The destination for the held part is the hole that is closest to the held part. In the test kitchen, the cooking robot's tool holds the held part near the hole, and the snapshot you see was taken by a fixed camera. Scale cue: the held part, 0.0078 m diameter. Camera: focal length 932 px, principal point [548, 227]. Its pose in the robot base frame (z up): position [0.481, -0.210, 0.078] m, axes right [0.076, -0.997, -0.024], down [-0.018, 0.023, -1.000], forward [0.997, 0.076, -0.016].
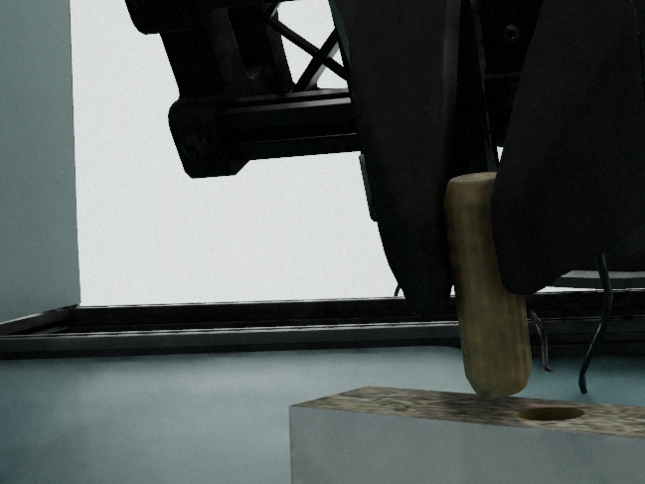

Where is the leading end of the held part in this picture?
[500, 388]
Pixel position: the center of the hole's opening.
[550, 414]
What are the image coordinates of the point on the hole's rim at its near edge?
[552, 422]
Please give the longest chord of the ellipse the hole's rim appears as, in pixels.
68
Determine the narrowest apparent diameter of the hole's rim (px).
15
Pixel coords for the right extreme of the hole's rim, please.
[585, 413]
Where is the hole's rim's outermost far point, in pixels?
[549, 407]
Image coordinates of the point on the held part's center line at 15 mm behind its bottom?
[486, 262]
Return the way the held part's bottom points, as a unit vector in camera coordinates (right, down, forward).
[0.10, 0.97, 0.21]
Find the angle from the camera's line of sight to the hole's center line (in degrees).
78
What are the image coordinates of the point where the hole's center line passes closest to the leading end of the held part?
[550, 382]
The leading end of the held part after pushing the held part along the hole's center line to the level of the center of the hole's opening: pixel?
[501, 421]
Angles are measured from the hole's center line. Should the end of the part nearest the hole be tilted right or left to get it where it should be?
left
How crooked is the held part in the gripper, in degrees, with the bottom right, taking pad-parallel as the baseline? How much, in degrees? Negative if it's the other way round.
0
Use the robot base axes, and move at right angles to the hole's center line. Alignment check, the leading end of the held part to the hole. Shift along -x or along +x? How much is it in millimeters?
3.3 mm +x
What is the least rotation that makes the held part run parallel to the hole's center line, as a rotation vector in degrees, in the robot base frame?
[4, 11, 0]
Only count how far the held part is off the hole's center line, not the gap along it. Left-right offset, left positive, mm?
5.8 mm
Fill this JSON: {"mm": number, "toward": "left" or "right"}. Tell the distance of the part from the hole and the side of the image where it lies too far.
{"mm": 5.8, "toward": "left"}
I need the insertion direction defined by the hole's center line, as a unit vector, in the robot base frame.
[0.00, 0.00, -1.00]
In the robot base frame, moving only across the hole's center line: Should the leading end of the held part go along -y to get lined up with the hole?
Yes
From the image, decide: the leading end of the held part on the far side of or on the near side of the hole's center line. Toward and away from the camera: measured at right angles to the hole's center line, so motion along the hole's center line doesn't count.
Near side
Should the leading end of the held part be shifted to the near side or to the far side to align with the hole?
Far side
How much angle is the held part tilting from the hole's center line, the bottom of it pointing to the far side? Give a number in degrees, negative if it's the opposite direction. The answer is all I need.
11
